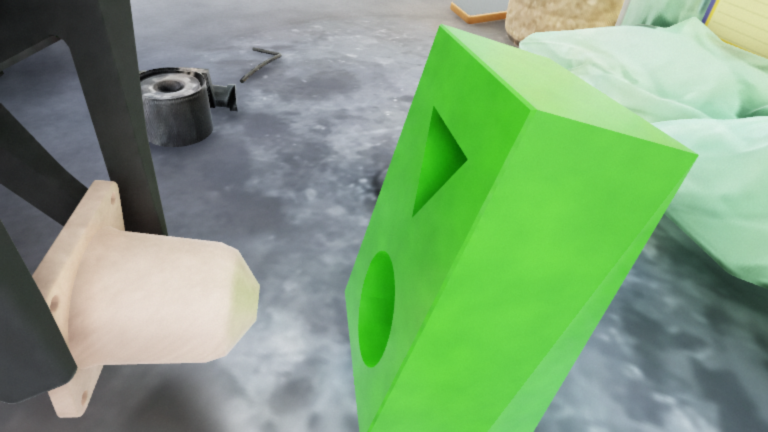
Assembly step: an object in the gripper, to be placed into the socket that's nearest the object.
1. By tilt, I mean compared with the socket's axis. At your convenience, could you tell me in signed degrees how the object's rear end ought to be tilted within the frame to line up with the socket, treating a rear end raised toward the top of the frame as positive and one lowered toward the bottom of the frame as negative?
+3°

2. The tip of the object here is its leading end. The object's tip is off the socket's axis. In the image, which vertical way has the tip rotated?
Up

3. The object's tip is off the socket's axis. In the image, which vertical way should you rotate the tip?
Down

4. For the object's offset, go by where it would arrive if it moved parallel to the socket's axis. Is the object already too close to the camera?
No

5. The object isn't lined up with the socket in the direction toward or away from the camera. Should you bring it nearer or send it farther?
Nearer

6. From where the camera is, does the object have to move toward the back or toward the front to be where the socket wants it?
front

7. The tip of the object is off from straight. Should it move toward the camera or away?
away

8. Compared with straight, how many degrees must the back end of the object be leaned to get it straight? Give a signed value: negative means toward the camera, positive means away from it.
-3°

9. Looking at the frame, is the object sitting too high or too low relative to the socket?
Too low

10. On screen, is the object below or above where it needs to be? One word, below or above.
below
